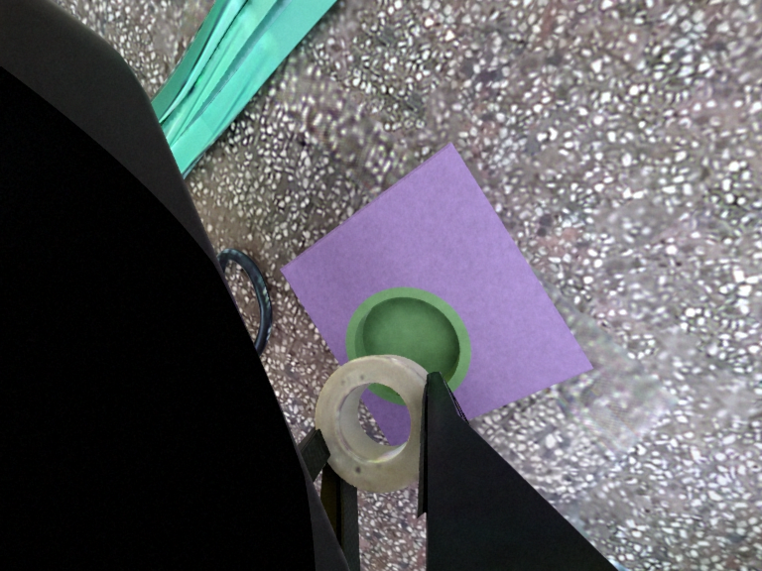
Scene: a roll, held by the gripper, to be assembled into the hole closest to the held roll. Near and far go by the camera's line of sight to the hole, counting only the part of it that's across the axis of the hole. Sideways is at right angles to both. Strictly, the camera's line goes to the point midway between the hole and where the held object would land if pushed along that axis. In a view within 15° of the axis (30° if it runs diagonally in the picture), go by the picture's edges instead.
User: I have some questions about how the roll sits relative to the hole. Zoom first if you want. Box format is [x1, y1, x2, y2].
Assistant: [230, 230, 540, 540]
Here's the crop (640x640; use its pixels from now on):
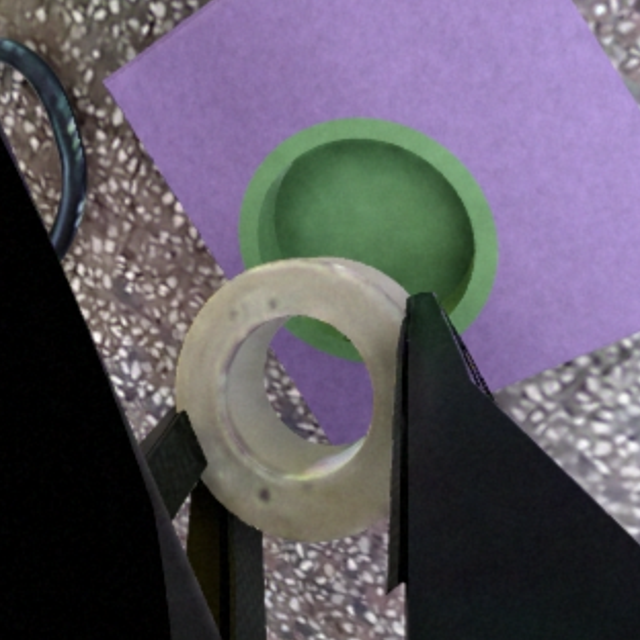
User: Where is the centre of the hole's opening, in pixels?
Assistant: (361, 244)
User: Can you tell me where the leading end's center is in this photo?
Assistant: (327, 374)
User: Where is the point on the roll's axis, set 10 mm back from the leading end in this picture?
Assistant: (310, 385)
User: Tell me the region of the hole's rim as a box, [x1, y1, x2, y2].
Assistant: [258, 138, 474, 344]
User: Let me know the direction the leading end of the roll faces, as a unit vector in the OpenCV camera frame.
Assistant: [0.30, 0.19, 0.94]
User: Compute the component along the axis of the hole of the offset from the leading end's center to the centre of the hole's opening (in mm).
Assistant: 19
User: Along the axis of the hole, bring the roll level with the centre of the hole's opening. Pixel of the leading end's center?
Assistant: (350, 323)
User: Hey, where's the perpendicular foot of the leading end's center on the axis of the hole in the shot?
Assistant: (339, 283)
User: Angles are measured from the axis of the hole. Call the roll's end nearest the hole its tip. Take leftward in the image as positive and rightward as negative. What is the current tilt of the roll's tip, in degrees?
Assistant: -10.3°
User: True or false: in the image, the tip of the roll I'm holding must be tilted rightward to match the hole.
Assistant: False
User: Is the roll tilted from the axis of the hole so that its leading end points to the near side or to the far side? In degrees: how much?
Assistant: 18.0° to the far side
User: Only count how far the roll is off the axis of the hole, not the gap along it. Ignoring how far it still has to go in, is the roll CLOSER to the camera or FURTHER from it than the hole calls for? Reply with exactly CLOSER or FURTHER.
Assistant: FURTHER
